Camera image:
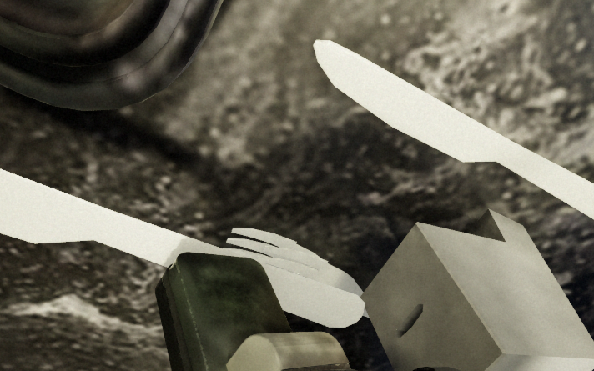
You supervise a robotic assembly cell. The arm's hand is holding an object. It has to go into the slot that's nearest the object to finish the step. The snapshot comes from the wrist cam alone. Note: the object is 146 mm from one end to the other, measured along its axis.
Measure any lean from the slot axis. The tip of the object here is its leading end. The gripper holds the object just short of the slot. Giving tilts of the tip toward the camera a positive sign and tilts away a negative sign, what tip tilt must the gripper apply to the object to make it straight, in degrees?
-3°
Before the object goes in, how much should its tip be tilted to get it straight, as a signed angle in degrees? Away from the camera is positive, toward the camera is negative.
+3°
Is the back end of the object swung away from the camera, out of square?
Yes
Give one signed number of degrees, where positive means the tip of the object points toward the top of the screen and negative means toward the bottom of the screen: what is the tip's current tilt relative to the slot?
-11
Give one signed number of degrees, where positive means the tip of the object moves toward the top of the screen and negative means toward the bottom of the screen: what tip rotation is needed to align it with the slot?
11
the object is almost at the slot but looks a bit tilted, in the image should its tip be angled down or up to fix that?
its tip should be angled up.
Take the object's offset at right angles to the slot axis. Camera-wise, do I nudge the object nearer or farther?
farther
